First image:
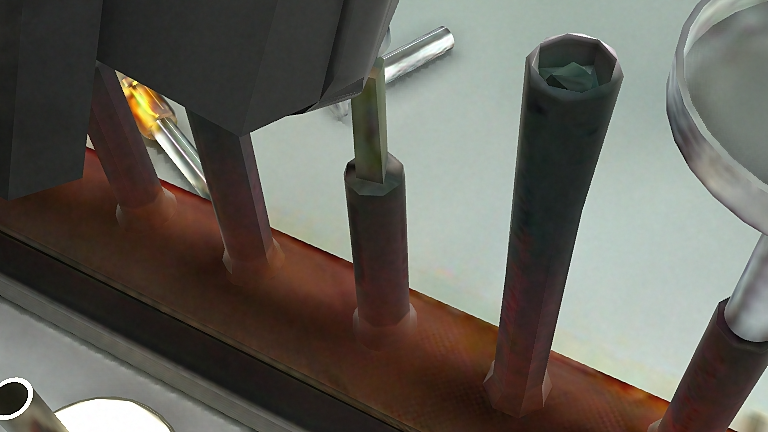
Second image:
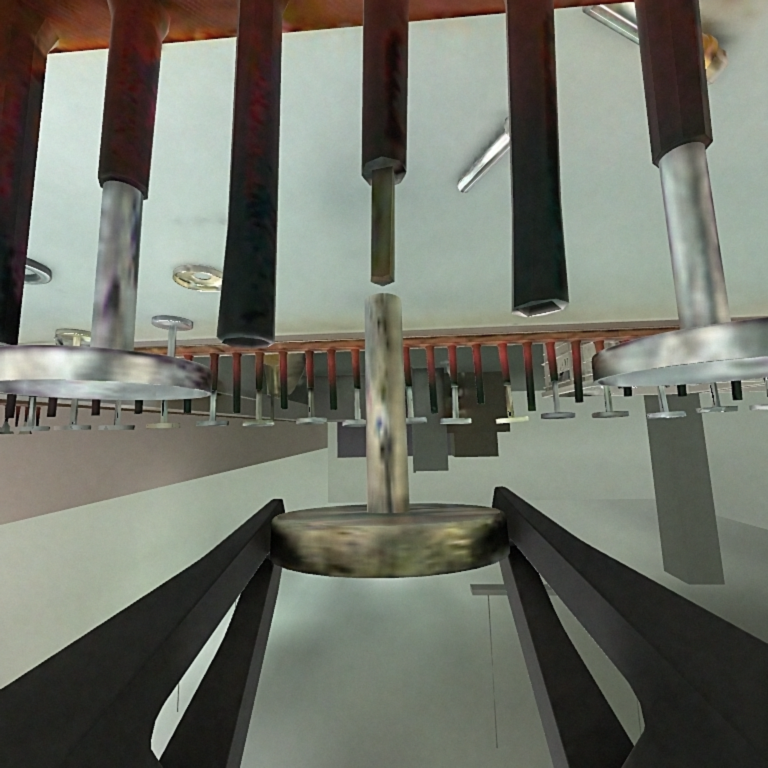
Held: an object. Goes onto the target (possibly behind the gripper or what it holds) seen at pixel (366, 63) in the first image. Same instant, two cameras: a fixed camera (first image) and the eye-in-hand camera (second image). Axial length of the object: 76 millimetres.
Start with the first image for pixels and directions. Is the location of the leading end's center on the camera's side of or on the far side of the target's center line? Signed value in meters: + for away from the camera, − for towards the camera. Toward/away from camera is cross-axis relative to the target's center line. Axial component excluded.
-0.0005
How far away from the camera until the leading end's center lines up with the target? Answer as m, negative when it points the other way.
0.0005
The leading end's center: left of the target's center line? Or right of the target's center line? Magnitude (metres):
Left, 0.0002 m
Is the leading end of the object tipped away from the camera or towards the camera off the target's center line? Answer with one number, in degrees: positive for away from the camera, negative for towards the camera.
5.8
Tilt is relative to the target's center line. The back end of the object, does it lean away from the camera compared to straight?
No
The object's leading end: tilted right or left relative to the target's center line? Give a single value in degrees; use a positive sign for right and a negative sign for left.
4.4
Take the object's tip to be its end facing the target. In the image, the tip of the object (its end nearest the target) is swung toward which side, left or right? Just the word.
right
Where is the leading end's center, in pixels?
[363, 40]
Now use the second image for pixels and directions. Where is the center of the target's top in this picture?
[382, 281]
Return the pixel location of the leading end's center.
[382, 302]
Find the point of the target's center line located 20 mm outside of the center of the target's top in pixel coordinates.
[384, 339]
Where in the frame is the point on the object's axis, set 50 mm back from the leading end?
[386, 453]
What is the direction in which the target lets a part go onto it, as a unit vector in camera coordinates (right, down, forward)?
[-0.02, -0.99, 0.13]
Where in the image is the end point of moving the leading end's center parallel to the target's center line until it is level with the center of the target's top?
[382, 281]
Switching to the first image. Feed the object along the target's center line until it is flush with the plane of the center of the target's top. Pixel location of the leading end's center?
[365, 65]
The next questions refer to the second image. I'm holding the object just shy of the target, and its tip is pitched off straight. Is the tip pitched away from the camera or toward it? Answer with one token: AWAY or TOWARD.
AWAY
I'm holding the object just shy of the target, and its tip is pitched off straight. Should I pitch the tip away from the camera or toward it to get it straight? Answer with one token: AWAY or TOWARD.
TOWARD
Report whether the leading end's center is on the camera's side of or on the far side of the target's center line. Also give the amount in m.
Camera's side, 0.0005 m
